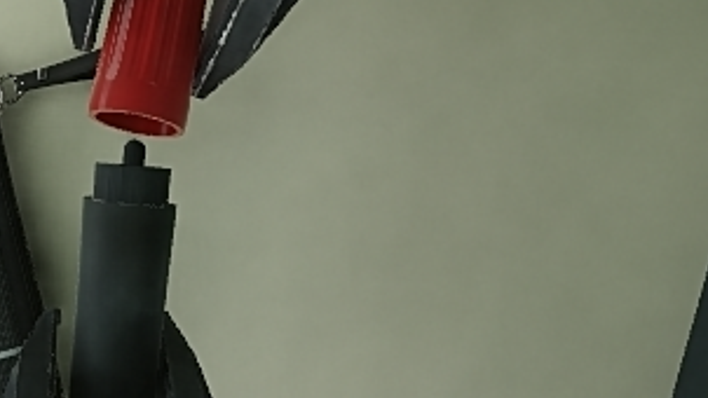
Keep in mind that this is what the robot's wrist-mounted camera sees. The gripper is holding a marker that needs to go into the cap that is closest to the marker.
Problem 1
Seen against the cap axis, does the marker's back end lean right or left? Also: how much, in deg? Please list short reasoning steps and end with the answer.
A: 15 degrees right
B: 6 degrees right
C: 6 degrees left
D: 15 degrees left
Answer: Leading end at (135, 138)
50 mm back along its center line: (113, 377)
If it were straight, that would be at (86, 386)
The difference has a component of 25.6 px right
At about 4.86 px/mm, that's 25.6 / 4.86 = 5.3 mm
Its back end leans asin(5.3 / 50) = 6° that way, so its leading end points left
Answer: B
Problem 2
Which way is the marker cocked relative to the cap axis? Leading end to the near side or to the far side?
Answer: Near side
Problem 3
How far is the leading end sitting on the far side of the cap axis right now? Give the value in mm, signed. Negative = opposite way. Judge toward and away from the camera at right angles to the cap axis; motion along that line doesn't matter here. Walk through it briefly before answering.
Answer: Leading end at (135, 138), cap at (135, 124)
Gap along the axis ≈ 2.8 mm
Pushed straight in, it lands at (138, 124)
Its miss has a component of 0.1 px to the far side
Scale that way ≈ 1.1 px/mm
Offset = 0.1 / 1.1 = 0.1 mm
Answer: 0.1
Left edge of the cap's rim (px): (94, 115)
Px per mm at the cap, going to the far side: 1.1
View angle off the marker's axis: 89 degrees
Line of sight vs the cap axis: 78 degrees
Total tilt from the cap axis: 12 degrees
